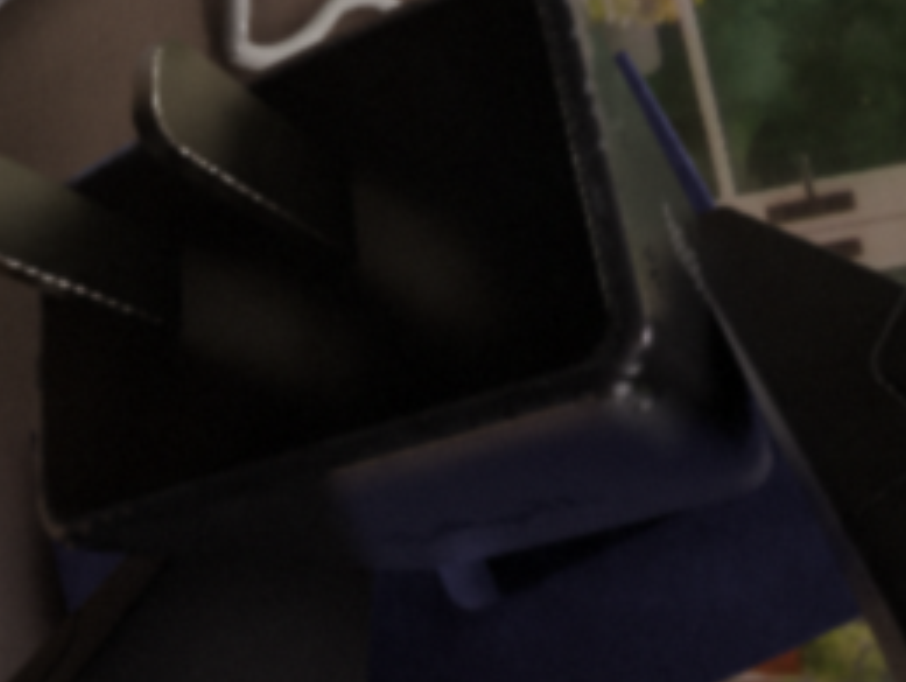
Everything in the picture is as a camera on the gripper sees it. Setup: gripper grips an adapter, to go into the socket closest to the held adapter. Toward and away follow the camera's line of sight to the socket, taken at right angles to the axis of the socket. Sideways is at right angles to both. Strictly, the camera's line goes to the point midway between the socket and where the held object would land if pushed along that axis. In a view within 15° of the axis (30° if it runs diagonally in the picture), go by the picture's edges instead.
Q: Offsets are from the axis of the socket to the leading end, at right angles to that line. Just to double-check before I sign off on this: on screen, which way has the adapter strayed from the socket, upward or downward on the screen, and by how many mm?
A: Upward, 3 mm
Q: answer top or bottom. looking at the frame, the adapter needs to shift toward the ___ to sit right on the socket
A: bottom
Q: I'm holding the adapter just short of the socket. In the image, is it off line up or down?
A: up
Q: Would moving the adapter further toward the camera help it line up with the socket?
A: No
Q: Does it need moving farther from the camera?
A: Yes.
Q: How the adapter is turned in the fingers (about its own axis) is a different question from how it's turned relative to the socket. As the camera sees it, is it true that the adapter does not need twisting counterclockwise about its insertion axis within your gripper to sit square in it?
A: No
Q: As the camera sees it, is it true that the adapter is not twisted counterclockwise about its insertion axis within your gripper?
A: Yes
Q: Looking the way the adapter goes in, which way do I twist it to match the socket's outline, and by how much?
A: Counterclockwise, 12°
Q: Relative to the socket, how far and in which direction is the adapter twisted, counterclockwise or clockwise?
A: It's twisted 12° clockwise.
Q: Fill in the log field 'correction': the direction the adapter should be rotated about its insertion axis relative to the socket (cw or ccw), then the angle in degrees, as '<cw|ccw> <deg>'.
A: ccw 12
